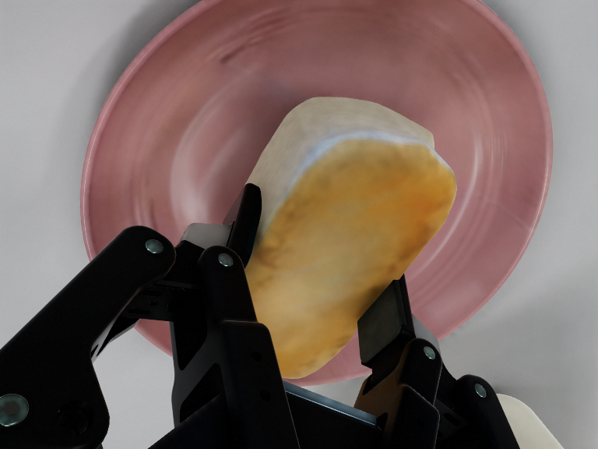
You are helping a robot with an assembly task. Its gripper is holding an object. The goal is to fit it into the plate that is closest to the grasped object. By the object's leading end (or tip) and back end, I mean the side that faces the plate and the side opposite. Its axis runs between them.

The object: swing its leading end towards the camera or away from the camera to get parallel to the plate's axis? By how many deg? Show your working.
Leading end at (302, 218)
30 mm back along its center line: (321, 266)
If it were straight, that would be at (318, 262)
The difference has a component of 5.2 px away from the camera
At about 2.25 px/mm, that's 5.2 / 2.25 = 2.3 mm
Its back end leans asin(2.3 / 30) = 4° that way, so its leading end points towards the camera
Answer: 4° away

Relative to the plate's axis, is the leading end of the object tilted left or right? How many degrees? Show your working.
Leading end at (302, 218)
30 mm back along its center line: (321, 266)
If it were straight, that would be at (318, 262)
The difference has a component of 1.7 px right
At about 2.87 px/mm, that's 1.7 / 2.87 = 0.6 mm
Its back end leans asin(0.6 / 30) = 1° that way, so its leading end points left
Answer: 1° left

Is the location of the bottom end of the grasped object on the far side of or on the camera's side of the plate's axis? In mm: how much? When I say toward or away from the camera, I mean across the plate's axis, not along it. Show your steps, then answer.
Leading end at (302, 218), plate at (333, 226)
Gap along the axis ≈ 6.6 mm
Pushed straight in, it lands at (299, 210)
Its miss has a component of 27.9 px towards the camera
Scale that way ≈ 2.0 px/mm
Offset = 27.9 / 2.0 = 14.0 mm
Answer: 14.0 mm to the camera's side
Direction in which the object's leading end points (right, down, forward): [-0.22, -0.57, 0.79]
